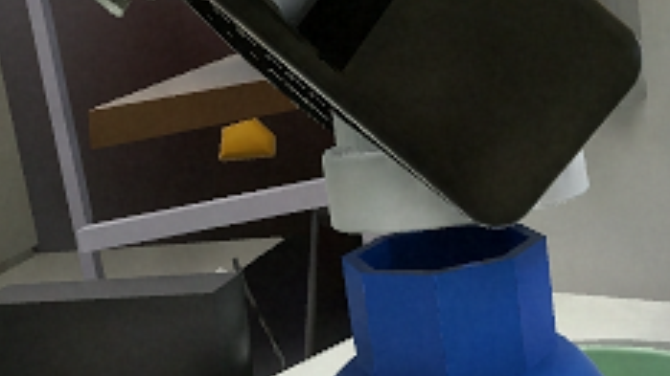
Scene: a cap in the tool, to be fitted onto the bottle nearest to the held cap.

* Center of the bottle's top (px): (442, 246)
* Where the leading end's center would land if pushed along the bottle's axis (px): (463, 241)
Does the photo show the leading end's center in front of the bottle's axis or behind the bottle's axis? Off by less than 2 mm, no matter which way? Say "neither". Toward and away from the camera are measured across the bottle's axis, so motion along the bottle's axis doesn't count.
neither
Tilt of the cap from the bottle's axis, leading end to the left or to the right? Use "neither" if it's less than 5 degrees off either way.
neither
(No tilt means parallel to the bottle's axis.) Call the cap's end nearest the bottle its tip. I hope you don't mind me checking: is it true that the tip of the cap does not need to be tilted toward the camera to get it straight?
Yes
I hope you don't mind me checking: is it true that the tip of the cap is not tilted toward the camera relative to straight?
No
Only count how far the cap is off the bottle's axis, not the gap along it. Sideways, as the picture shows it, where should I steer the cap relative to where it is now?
Further left
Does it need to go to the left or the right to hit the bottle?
left
